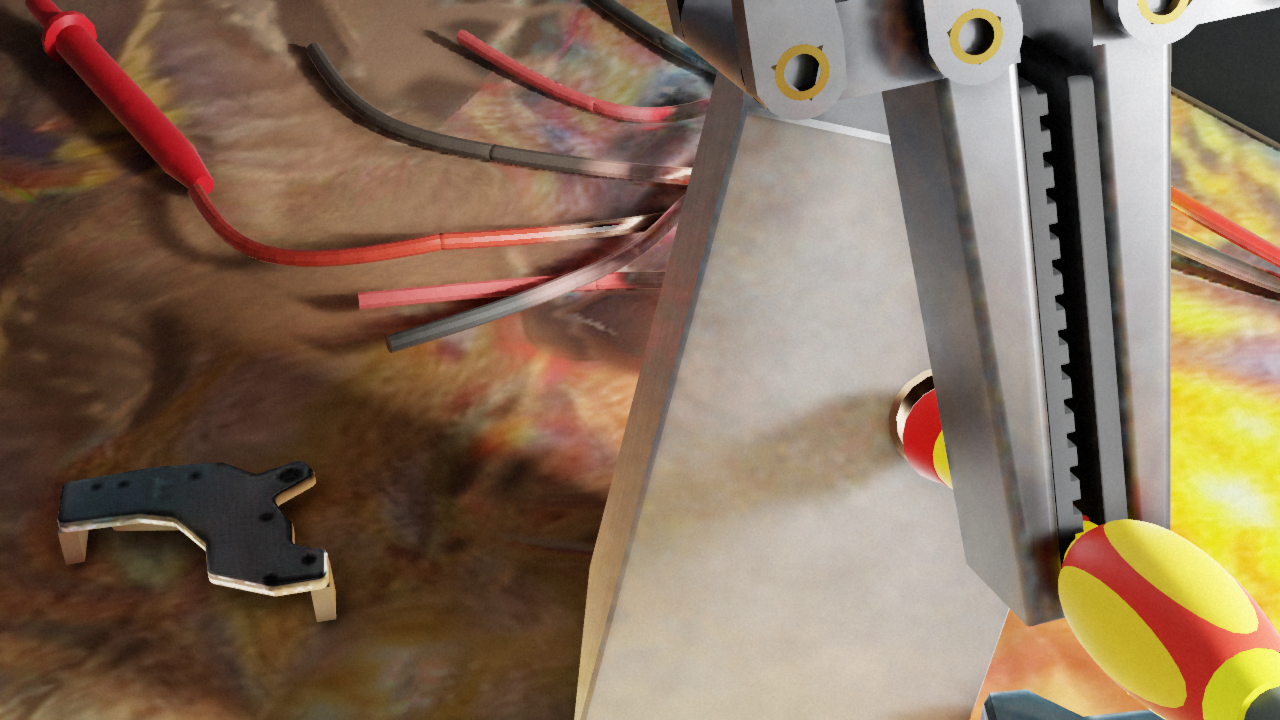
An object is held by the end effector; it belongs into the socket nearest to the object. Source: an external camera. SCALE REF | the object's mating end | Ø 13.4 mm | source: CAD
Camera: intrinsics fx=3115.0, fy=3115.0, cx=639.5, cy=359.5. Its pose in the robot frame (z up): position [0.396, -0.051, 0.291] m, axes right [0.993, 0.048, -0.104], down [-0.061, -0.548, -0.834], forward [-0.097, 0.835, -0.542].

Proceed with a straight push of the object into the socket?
Not yet. Tilt the object's rear end 20° to the left and 13° further from the camera, pivoting on its leading end. Move the object 2 mm to the right and 3 mm further from the camera. Then guide it straight in.

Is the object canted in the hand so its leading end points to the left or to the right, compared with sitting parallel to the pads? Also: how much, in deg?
0°

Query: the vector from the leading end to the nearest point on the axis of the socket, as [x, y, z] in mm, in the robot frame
[1.7, 0.0, -3.5]

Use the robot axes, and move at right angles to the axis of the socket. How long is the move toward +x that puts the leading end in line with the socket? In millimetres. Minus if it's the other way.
2

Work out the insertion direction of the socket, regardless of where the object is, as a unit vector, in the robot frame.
[0.00, 1.00, 0.00]

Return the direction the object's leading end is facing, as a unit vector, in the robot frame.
[-0.34, 0.91, -0.21]
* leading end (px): x=946, y=428
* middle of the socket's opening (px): x=959, y=421
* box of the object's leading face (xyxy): [898, 379, 994, 476]
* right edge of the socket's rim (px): x=1022, y=417
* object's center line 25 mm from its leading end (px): x=1021, y=494
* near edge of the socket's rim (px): x=955, y=369
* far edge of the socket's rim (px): x=962, y=472
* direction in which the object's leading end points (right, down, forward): [-0.28, -0.30, 0.91]
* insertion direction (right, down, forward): [0.05, -0.55, 0.83]
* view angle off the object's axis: 29°
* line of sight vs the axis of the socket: 34°
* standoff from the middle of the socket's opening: 6 mm
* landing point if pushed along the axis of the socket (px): x=944, y=400
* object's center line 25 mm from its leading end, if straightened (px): x=953, y=544
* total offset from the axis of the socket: 4 mm
